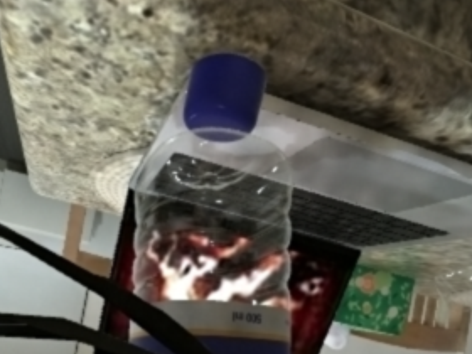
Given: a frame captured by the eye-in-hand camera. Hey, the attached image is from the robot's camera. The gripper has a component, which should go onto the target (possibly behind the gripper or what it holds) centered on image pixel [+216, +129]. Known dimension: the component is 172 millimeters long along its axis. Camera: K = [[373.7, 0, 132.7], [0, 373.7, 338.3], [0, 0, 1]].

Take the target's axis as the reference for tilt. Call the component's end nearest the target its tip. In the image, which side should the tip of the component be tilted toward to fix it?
Right
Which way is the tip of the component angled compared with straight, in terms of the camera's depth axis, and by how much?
Away from the camera, 9°
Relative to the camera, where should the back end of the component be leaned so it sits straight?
Away from the camera
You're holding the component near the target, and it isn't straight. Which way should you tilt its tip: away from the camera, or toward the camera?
toward
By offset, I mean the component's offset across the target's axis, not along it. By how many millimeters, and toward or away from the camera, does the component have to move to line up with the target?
5.4 mm toward the camera.
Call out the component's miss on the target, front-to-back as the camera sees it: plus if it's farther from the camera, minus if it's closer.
+5.4 mm
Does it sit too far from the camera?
Yes.
